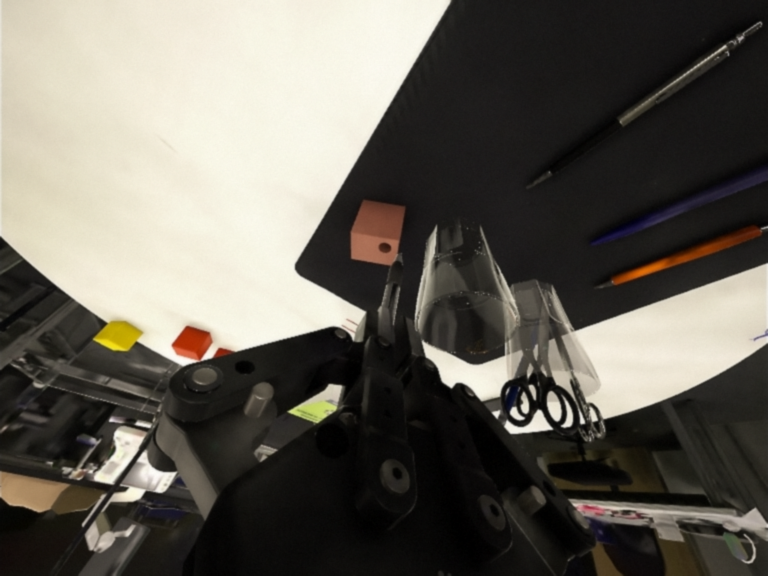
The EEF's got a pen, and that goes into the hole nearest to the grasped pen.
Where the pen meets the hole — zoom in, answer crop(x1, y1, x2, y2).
crop(350, 180, 460, 290)
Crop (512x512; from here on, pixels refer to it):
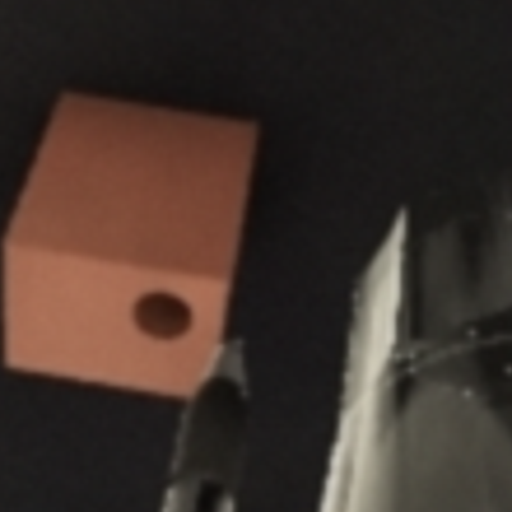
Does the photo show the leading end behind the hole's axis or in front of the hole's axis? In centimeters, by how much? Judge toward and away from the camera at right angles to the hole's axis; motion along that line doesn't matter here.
in front, 1.76 cm
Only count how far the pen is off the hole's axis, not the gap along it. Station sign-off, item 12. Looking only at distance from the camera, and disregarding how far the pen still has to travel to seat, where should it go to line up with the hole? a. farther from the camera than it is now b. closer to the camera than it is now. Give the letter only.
a
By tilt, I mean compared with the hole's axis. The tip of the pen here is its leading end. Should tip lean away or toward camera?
toward
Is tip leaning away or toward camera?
away
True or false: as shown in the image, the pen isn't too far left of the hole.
True
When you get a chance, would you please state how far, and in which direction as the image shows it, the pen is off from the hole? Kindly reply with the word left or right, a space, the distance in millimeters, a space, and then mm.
right 13.6 mm
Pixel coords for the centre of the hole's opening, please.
(162, 316)
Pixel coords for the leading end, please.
(231, 347)
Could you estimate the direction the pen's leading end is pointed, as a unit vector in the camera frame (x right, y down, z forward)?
[0.16, -0.68, 0.72]
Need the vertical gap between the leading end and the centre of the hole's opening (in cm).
2.47 cm
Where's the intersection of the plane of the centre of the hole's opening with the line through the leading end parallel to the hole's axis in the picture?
(246, 259)
